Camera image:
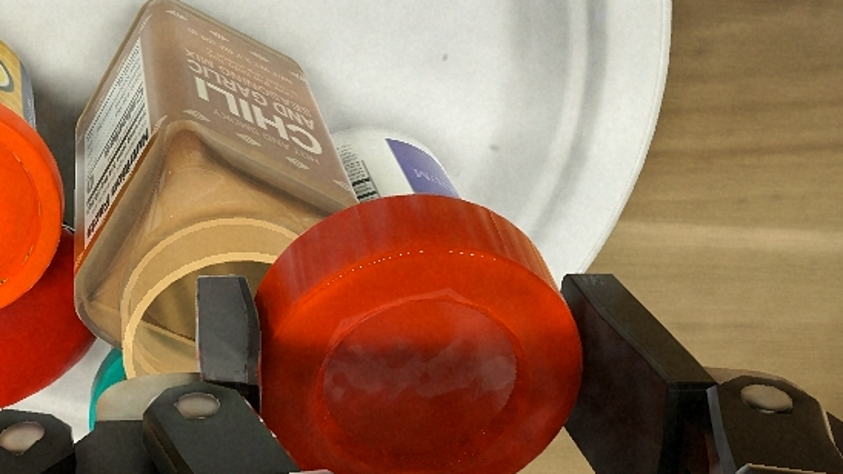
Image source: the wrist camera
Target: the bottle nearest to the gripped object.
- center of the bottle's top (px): (236, 349)
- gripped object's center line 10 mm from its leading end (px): (415, 370)
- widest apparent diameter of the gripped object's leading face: 311 px
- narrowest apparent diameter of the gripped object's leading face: 251 px
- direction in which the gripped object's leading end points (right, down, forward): [-0.04, -0.49, 0.87]
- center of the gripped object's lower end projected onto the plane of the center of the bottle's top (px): (371, 258)
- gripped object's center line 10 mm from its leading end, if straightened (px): (419, 371)
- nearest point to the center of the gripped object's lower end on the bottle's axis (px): (252, 426)

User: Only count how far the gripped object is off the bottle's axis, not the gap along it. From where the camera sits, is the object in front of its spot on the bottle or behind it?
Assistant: in front

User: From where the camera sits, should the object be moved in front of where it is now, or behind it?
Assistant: behind

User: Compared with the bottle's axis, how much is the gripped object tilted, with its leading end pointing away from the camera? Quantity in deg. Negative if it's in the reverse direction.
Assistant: 1

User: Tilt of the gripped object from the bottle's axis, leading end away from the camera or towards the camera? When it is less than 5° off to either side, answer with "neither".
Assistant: neither
